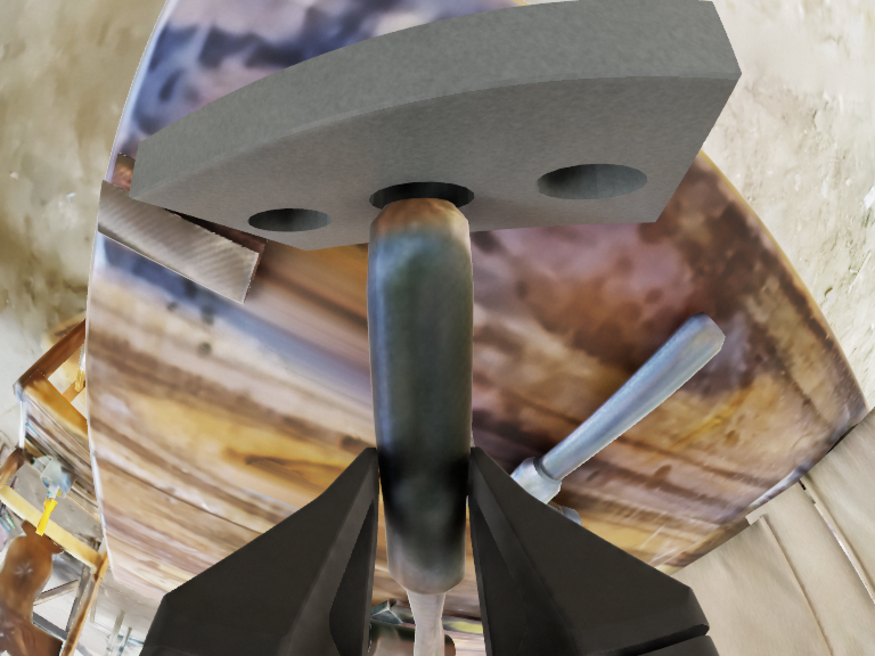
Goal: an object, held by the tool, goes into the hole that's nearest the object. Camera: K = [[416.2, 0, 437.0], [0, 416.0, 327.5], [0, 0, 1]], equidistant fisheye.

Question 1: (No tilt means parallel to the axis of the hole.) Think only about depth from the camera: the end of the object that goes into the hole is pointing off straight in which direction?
Toward the camera
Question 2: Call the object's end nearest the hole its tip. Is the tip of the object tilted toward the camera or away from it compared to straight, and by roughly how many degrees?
Toward the camera, 3°
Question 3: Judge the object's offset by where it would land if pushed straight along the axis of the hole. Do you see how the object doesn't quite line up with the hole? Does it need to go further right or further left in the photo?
It needs to go further right.
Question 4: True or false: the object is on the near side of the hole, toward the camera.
False
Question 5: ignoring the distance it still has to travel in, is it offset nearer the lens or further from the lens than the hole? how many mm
further from the lens, 3.2 mm
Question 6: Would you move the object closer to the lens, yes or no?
Yes
